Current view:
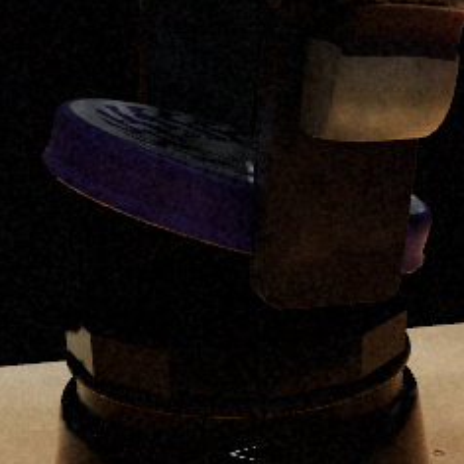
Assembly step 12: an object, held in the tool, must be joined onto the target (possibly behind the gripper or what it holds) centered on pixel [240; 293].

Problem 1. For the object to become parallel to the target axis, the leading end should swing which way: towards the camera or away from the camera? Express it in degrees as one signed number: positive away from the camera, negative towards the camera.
2
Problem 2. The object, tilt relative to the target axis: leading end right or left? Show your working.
Leading end at [239, 208]
10 mm back along its center line: [254, 153]
If it were straight, that would be at [237, 151]
The difference has a component of 16.5 px right
At about 5.84 px/mm, that's 16.5 / 5.84 = 2.8 mm
Its upper end leans asin(2.8 / 10) = 16° that way, so its leading end points left
=> left
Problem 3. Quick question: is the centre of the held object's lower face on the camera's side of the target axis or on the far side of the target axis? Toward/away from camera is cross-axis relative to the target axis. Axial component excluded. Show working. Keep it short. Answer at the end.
Leading end at [239, 208], target at [240, 293]
Gap along the axis ≈ 14.8 mm
Pushed straight on, it lands at [242, 288]
Its miss has a component of 4.2 px away from the camera
Scale that way ≈ 1.69 px/mm
Offset = 4.2 / 1.69 = 2.5 mm
=> far side
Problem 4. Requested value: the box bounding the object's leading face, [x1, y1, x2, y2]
[42, 148, 422, 276]
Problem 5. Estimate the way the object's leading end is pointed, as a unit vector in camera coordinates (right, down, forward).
[-0.29, 0.91, 0.28]
